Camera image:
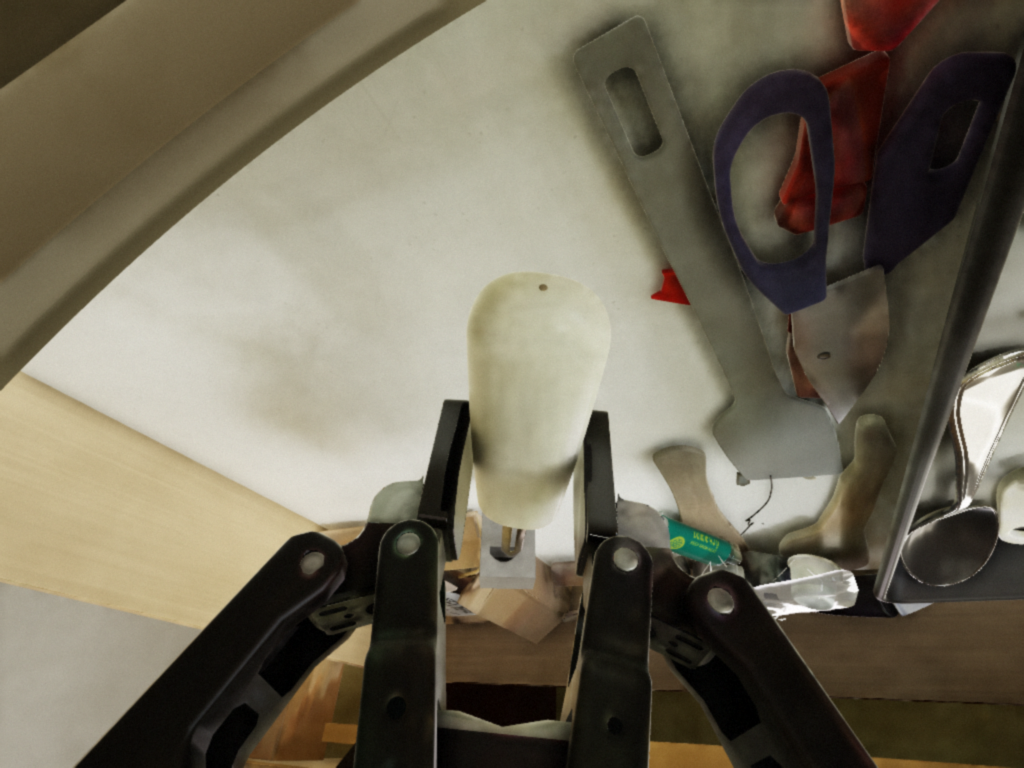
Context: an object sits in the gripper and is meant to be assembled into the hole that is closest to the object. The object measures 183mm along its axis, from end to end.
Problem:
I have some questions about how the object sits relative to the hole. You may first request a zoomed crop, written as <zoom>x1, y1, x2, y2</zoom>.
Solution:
<zoom>470, 490, 570, 590</zoom>
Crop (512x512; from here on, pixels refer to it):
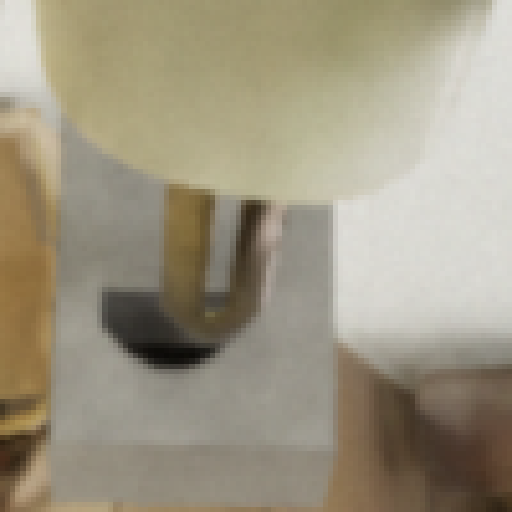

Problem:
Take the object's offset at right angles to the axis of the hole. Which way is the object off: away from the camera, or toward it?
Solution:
toward

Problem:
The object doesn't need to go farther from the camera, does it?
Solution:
Yes, it does.

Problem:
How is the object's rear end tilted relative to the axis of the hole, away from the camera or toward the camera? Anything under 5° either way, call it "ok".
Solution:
ok

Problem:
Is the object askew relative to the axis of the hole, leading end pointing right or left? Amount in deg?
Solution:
left, 0.6°

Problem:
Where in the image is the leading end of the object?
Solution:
[211, 337]

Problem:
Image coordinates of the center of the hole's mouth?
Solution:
[173, 328]

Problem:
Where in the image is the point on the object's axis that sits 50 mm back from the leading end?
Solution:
[234, 164]

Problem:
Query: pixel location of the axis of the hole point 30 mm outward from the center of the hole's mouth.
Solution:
[179, 227]

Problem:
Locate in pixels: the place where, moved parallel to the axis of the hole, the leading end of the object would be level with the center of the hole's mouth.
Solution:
[208, 365]
